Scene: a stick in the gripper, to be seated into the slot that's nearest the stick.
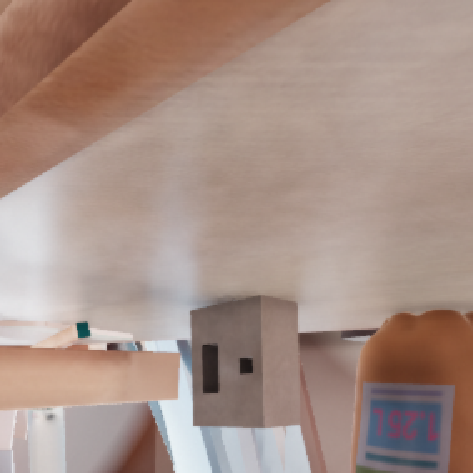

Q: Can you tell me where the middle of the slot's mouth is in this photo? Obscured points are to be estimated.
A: (210, 368)

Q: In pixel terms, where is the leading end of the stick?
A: (172, 375)

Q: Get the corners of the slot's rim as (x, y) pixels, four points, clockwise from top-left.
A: (201, 345), (217, 342), (219, 392), (203, 393)

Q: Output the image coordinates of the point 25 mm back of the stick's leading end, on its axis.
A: (142, 376)

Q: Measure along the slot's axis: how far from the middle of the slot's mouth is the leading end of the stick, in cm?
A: 3.2 cm

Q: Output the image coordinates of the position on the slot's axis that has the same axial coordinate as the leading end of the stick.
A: (172, 367)

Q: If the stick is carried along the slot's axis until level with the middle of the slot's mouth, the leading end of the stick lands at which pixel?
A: (210, 376)

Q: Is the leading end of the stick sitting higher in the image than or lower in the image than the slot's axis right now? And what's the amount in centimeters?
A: lower, 0.5 cm

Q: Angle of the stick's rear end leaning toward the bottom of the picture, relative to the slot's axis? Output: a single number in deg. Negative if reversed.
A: 1.0

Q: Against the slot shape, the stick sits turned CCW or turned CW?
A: CW

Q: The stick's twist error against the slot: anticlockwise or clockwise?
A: The twist error is clockwise.

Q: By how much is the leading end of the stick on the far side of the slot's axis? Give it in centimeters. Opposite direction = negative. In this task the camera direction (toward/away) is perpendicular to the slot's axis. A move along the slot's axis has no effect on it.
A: -0.1

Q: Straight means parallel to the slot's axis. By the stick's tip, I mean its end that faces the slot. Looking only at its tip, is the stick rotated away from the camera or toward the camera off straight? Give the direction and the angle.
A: Away from the camera, 4.7°

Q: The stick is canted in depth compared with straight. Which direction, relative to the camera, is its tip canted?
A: Away from the camera
